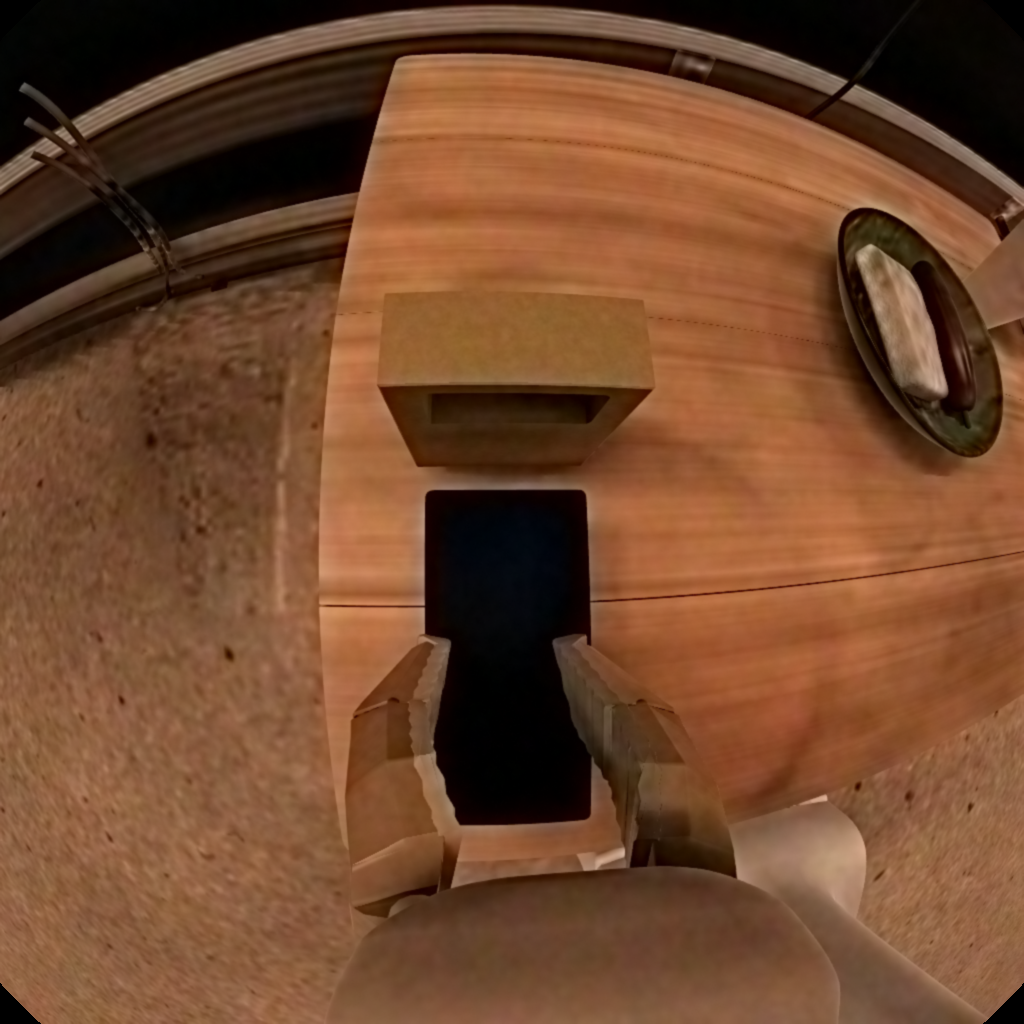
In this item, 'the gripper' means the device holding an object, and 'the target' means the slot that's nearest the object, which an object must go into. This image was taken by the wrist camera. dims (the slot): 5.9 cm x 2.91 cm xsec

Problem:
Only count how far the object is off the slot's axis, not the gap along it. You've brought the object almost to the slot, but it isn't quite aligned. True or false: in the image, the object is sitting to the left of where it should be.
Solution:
True
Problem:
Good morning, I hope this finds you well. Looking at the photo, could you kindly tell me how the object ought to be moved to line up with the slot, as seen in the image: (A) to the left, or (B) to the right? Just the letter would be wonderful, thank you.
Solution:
B
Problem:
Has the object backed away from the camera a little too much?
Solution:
Yes
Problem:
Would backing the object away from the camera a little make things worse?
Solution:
Yes
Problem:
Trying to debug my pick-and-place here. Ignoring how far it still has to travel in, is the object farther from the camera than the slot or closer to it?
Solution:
Farther
